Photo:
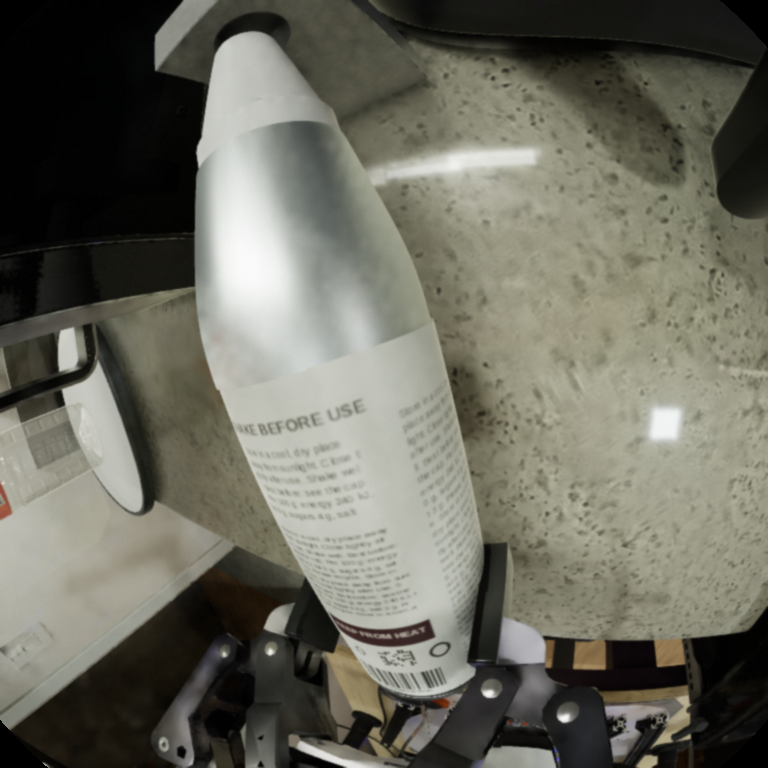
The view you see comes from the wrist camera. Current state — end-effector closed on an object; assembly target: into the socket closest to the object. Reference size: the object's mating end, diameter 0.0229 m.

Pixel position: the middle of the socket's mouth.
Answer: (252, 39)

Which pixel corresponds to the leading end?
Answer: (244, 48)

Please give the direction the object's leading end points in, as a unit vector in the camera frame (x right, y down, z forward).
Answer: [-0.27, -0.93, -0.23]

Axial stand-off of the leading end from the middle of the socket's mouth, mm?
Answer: 6.6 mm

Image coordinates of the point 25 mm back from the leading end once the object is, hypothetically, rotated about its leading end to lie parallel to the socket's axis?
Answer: (257, 103)

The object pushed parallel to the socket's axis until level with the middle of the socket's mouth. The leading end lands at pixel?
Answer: (242, 35)

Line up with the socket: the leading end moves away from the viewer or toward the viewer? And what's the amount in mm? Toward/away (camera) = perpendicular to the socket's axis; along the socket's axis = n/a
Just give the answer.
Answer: 2.9 mm away

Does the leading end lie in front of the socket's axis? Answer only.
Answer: yes

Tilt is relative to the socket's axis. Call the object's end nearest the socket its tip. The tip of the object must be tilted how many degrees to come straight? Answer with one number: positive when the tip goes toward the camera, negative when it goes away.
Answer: -3°

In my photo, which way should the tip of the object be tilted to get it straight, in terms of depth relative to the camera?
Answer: Away from the camera

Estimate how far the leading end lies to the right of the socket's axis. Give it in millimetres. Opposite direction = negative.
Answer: -2.7

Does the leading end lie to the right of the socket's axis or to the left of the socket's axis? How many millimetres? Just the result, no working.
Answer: 2.7 mm left

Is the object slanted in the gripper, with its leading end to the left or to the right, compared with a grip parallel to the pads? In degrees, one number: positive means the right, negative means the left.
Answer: 0
